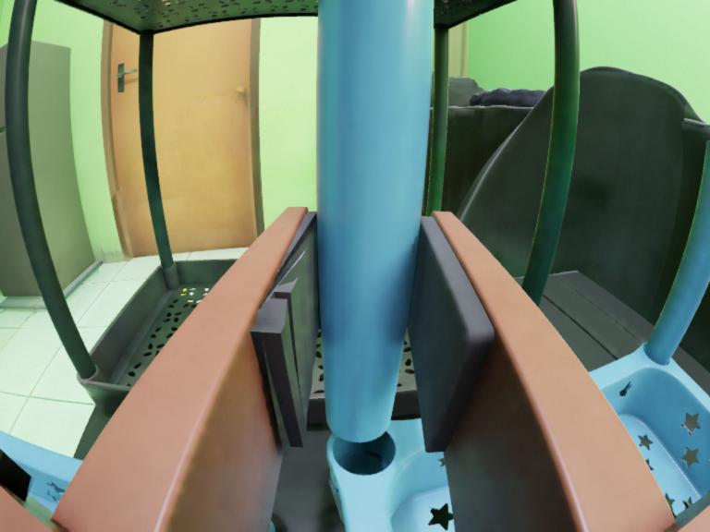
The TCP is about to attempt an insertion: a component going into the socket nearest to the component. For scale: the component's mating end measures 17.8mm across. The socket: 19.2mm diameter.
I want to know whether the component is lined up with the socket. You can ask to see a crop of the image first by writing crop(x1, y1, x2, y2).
crop(190, 190, 530, 530)
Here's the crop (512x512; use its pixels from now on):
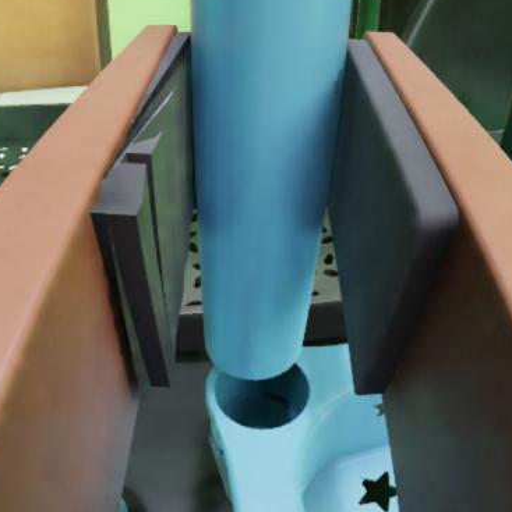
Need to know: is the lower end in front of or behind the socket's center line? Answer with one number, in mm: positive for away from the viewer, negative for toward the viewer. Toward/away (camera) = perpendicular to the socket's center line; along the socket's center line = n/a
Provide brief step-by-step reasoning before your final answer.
Lower end at (253, 345), socket at (262, 388)
Gap along the axis ≈ 14.4 mm
Pushed straight in, it lands at (250, 384)
Its miss has a component of 2.7 px away from the viewer
Scale that way ≈ 3.96 px/mm
Offset = 2.7 / 3.96 = 0.7 mm
Final answer: +0.7
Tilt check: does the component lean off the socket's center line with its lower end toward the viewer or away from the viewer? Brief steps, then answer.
If it were straight, the component would be seen about 36° from end-on
It's seen about 40° from end-on
Its tail end leans 40 - 36 = 4° away from the viewer, so its lower end points toward the viewer
Final answer: toward
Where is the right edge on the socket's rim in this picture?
(309, 390)
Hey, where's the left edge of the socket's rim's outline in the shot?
(214, 384)
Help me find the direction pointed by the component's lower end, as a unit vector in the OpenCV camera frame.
[-0.03, 0.93, 0.38]
